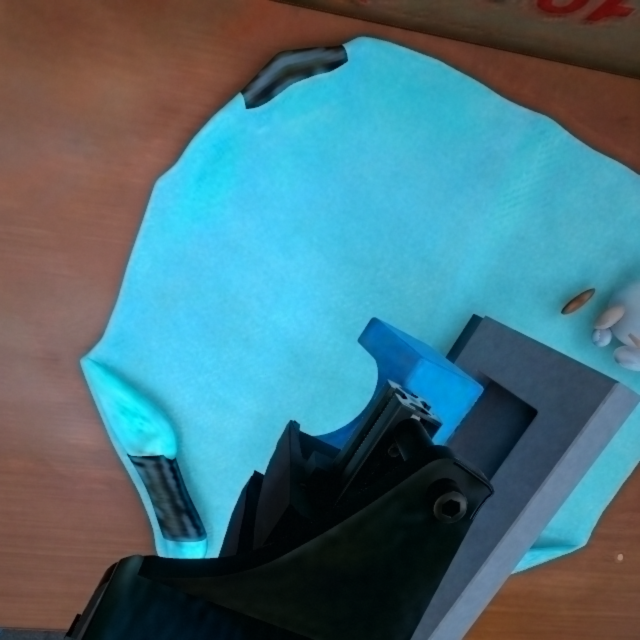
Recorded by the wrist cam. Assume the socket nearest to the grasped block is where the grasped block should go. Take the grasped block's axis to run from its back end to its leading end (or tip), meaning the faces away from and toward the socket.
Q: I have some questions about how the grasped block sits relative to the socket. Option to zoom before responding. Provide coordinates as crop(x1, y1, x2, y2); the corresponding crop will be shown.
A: crop(260, 290, 570, 600)
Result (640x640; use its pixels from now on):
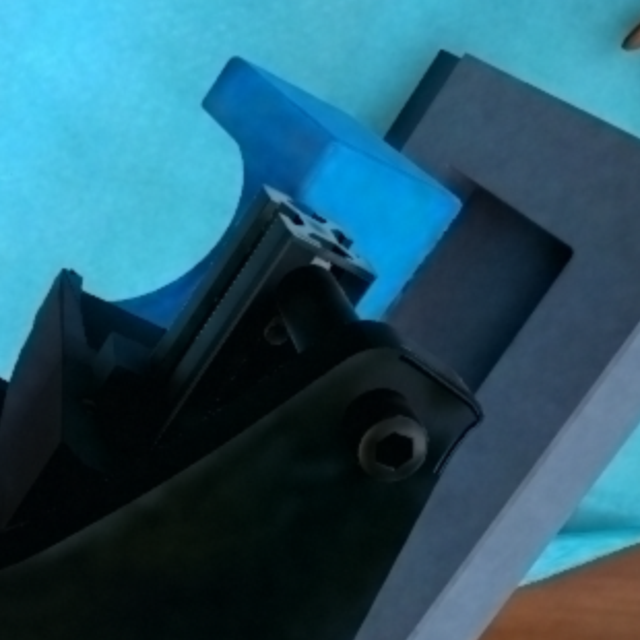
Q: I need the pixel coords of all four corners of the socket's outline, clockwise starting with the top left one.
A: [445, 161], [576, 250], [369, 543], [278, 412]
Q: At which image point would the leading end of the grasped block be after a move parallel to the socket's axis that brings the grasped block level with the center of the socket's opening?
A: [410, 337]
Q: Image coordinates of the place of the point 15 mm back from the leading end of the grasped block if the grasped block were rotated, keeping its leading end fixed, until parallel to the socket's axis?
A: [234, 275]
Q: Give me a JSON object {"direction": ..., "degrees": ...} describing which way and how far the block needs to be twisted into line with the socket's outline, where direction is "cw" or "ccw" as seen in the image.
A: {"direction": "ccw", "degrees": 1.9}
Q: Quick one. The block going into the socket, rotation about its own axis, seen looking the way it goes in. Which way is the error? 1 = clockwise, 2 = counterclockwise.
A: 1
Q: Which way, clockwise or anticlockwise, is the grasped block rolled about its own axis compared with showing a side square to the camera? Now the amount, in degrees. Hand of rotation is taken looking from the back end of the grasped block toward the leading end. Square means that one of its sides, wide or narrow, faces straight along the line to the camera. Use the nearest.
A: clockwise, 24.4°
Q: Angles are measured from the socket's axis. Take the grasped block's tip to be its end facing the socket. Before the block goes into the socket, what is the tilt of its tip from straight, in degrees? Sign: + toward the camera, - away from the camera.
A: -3.5°
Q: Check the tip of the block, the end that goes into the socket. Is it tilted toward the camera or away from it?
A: Away from it
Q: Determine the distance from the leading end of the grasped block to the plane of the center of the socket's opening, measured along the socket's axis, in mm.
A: 29 mm
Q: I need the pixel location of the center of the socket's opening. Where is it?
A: [409, 341]
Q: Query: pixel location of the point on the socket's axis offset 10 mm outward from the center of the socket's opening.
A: [373, 328]
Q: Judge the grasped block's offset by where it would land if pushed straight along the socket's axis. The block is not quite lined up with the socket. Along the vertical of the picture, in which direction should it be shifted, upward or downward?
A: Downward
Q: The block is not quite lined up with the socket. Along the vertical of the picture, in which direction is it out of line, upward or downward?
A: Upward
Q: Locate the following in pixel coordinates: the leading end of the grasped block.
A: [300, 299]
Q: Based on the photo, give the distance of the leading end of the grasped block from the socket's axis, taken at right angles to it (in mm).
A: 1 mm
